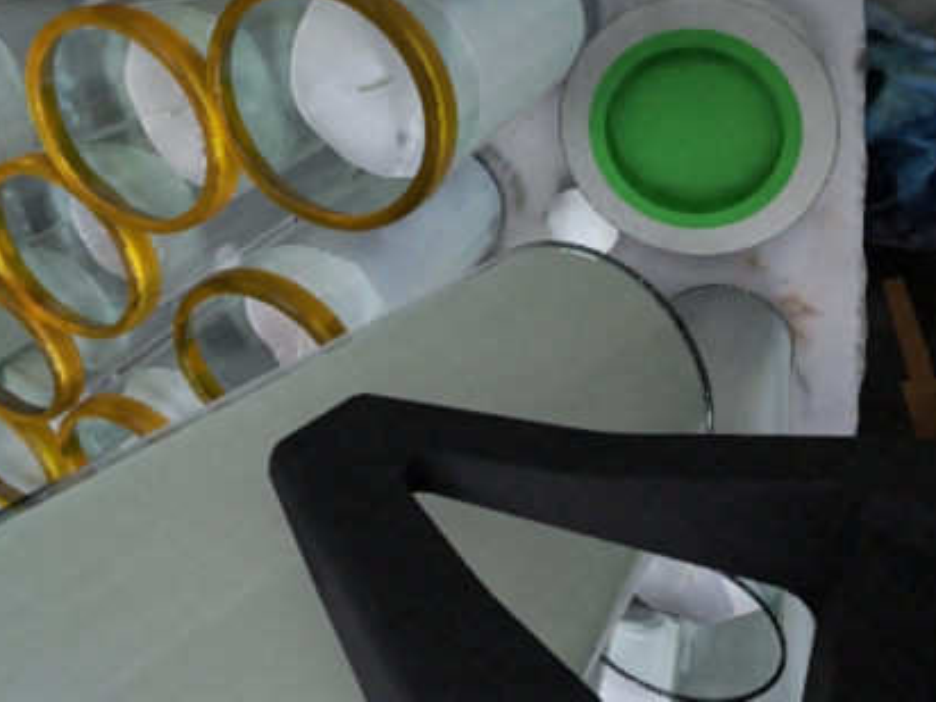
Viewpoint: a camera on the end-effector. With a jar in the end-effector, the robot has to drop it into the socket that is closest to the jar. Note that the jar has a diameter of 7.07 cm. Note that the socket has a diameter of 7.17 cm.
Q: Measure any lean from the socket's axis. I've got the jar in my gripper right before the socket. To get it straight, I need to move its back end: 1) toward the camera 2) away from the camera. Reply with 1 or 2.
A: 2
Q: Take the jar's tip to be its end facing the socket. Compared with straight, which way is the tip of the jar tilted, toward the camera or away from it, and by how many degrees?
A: Away from the camera, 6.5°
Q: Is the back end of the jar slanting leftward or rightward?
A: It slants leftward.
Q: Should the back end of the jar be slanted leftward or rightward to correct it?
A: It should be slanted rightward.
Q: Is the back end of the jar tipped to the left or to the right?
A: left
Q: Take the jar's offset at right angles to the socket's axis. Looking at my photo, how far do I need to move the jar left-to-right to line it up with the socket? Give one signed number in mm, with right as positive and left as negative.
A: +7 mm
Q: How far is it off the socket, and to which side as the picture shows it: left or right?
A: 7 mm to the left
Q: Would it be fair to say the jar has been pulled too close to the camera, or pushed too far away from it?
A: pushed
